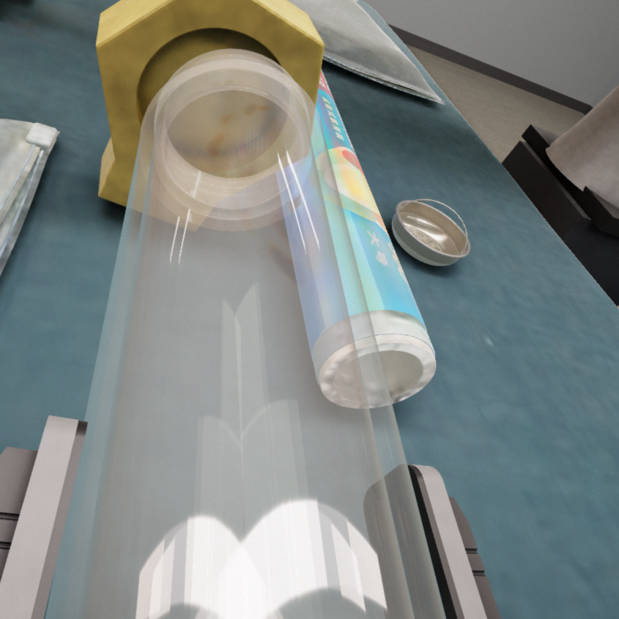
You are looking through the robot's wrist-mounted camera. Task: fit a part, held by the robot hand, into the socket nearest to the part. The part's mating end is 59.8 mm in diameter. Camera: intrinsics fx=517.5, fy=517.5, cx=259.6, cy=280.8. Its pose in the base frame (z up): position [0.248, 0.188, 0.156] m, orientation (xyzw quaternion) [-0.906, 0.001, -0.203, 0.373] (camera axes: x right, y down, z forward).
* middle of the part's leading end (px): x=232, y=121
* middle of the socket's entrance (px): x=214, y=107
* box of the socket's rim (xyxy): [136, 27, 289, 171]
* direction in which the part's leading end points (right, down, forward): [-0.05, -0.73, 0.68]
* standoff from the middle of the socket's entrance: 4 mm
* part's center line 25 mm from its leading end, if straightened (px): x=240, y=156
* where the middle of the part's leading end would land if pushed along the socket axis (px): x=231, y=116
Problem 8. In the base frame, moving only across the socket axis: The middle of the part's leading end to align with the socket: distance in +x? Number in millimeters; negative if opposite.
-8
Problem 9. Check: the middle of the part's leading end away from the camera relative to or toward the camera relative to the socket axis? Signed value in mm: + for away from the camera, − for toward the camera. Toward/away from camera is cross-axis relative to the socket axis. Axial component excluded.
+5
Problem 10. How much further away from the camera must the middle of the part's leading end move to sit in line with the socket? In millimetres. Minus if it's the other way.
-5
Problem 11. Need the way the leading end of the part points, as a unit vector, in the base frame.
[0.09, 0.99, 0.04]
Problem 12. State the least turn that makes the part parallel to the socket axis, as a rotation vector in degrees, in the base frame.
[-2, 0, 5]
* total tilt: 6°
